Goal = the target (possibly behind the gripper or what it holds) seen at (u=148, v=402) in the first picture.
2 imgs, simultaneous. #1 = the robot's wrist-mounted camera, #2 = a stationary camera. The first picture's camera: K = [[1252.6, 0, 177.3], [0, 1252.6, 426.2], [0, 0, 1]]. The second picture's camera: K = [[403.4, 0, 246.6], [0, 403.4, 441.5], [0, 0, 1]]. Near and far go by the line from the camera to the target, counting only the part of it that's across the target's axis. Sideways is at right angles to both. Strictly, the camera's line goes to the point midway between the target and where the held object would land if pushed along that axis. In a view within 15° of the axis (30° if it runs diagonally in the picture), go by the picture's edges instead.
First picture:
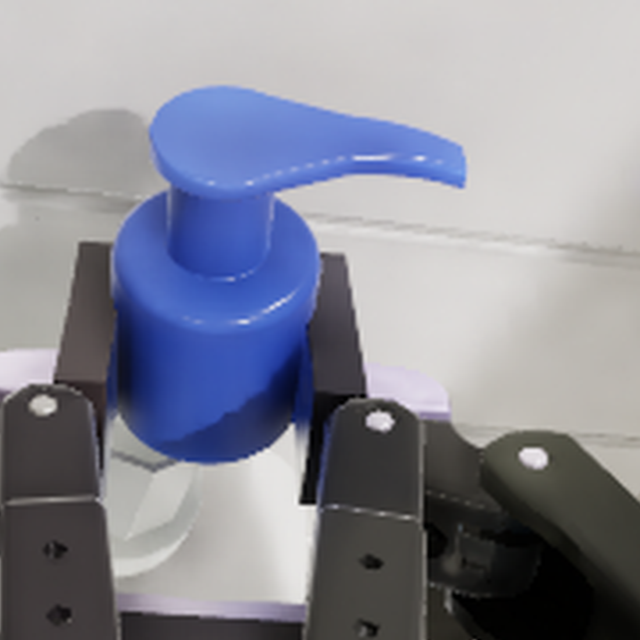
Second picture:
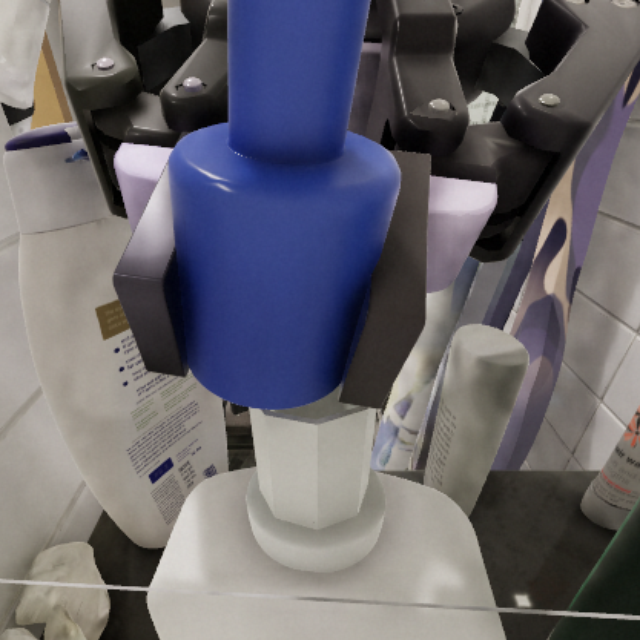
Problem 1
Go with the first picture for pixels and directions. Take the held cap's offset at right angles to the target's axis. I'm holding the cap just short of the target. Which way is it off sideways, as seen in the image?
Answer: Right.
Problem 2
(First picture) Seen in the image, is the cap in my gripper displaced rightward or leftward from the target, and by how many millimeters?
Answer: Rightward, 8 mm
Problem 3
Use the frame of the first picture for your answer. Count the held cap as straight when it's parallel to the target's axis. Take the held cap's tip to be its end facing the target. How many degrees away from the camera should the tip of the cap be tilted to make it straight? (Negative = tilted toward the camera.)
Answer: 6.5°
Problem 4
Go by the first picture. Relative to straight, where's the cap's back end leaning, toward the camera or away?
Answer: It's leaning away from the camera.
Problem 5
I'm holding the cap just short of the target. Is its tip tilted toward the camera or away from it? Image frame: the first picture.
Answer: Toward the camera.
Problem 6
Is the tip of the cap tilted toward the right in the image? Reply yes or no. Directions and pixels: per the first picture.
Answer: yes
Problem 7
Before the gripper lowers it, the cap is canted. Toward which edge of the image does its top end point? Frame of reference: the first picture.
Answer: Left
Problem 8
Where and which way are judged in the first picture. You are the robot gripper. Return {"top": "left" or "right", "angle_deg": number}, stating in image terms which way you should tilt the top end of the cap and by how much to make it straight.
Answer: {"top": "right", "angle_deg": 12.8}
